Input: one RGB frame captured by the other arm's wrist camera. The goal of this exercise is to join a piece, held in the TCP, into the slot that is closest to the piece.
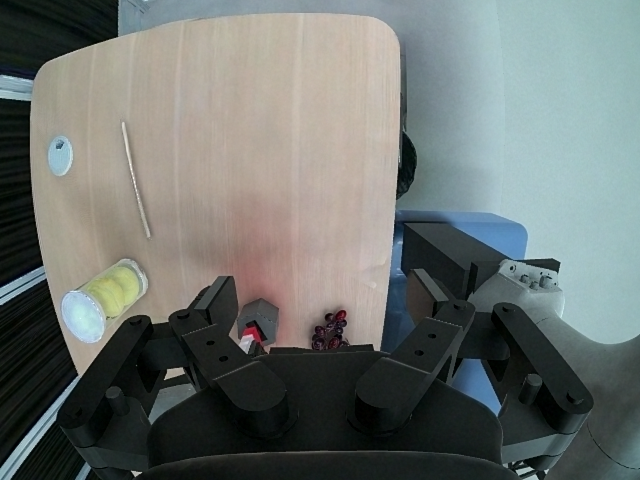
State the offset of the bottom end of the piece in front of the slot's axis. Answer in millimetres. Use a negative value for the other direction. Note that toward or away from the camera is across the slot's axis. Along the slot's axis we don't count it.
-2.9
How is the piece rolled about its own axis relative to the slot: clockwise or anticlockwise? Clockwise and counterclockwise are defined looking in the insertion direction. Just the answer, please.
clockwise
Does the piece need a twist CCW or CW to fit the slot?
It needs an 8° twist CCW.
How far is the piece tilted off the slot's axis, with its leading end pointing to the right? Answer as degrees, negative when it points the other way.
3
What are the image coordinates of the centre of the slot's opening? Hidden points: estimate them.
(256, 331)
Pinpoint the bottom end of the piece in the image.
(254, 338)
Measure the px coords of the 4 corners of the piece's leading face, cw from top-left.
(244, 329), (255, 326), (264, 347), (254, 350)
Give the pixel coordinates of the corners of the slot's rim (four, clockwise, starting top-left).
(244, 323), (255, 319), (268, 339), (257, 343)
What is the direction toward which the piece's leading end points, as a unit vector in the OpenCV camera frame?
[0.00, -0.20, 0.98]
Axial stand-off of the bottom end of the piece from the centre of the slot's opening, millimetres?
Unclear from this far: probably 5 to 54 mm. A closer look would settle it.
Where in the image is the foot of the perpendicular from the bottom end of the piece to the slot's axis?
(254, 337)
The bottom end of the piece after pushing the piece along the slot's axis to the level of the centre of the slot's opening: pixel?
(256, 333)
